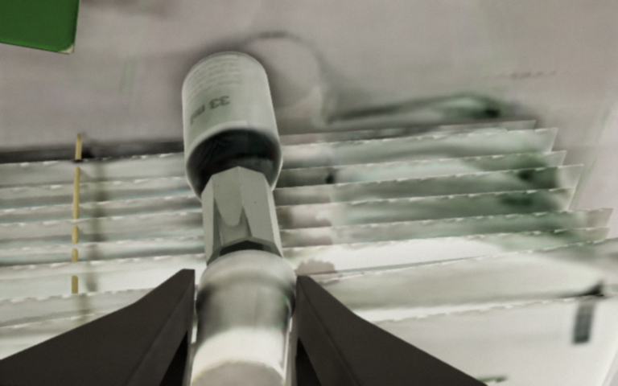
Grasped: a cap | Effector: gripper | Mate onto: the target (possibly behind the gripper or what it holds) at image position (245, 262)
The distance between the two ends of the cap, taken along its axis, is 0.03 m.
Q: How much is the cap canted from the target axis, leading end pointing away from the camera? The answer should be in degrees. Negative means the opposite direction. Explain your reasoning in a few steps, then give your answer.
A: Leading end at [247, 282]
20 mm back along its center line: [241, 351]
If it were straight, that would be at [257, 357]
The difference has a component of 6.4 px towards the camera
At about 2.9 px/mm, that's 6.4 / 2.9 = 2.2 mm
Its back end leans asin(2.2 / 20) = 6° that way, so its leading end points away from the camera
Answer: 6
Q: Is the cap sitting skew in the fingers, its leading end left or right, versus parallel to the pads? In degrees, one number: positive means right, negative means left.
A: 2
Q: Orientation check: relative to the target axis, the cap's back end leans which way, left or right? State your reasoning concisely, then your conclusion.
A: Leading end at [247, 282]
20 mm back along its center line: [241, 351]
If it were straight, that would be at [257, 357]
The difference has a component of 15.6 px left
At about 4.96 px/mm, that's 15.6 / 4.96 = 3.1 mm
Its back end leans asin(3.1 / 20) = 9° that way, so its leading end points right
Answer: Left
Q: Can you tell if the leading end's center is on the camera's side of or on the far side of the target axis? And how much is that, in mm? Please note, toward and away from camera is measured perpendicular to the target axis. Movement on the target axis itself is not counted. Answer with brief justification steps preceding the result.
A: Leading end at [247, 282], target at [245, 262]
Gap along the axis ≈ 3.6 mm
Pushed straight on, it lands at [246, 270]
Its miss has a component of 7.8 px away from the camera
Scale that way ≈ 2.96 px/mm
Offset = 7.8 / 2.96 = 2.6 mm
Answer: 2.6 mm to the far side
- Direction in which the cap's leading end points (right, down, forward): [0.00, -0.60, 0.80]
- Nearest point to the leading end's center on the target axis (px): [247, 274]
